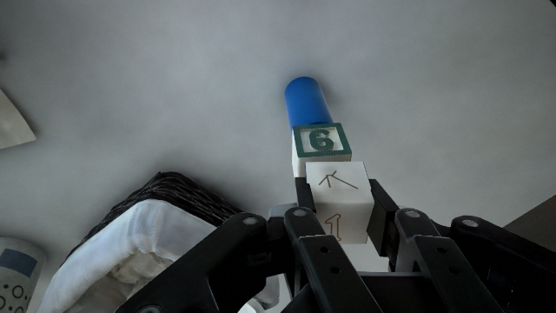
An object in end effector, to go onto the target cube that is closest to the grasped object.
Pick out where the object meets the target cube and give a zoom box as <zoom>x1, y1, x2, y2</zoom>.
<zoom>270, 110, 390, 230</zoom>
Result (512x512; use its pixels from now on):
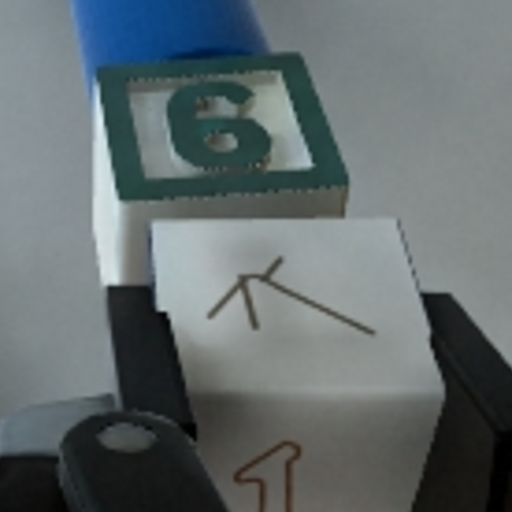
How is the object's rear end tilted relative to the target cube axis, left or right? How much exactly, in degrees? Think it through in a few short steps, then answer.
Leading end at [261, 306]
30 mm back along its center line: [298, 487]
If it were straight, that would be at [314, 497]
The difference has a component of 13.7 px left
At about 9.05 px/mm, that's 13.7 / 9.05 = 1.5 mm
Its rear end leans asin(1.5 / 30) = 3° that way, so its leading end points right
Answer: Left, 3°
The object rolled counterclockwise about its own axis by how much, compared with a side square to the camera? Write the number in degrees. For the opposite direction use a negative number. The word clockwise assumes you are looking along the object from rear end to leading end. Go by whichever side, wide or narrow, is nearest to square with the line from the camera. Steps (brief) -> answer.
Across its leading end, its midline runs from [143, 308] to [380, 305]
Square to the camera, that would run from [145, 328] to [380, 284]
So it's rolled about 13° clockwise
Answer: -13
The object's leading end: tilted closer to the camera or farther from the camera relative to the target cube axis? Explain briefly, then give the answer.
If it were straight, the object would be seen about 47° from end-on
It's seen about 43° from end-on
Its rear end leans 47 - 43 = 4° closer to the camera, so its leading end points farther from the camera
Answer: Farther
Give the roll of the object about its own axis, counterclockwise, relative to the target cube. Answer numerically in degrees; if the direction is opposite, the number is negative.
-1
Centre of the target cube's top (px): [228, 281]
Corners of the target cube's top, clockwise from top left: [117, 202], [353, 185], [327, 351], [115, 367]
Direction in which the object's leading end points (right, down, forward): [0.00, -0.61, 0.80]
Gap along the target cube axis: 5.6 mm
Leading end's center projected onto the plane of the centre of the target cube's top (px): [253, 276]
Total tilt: 5°
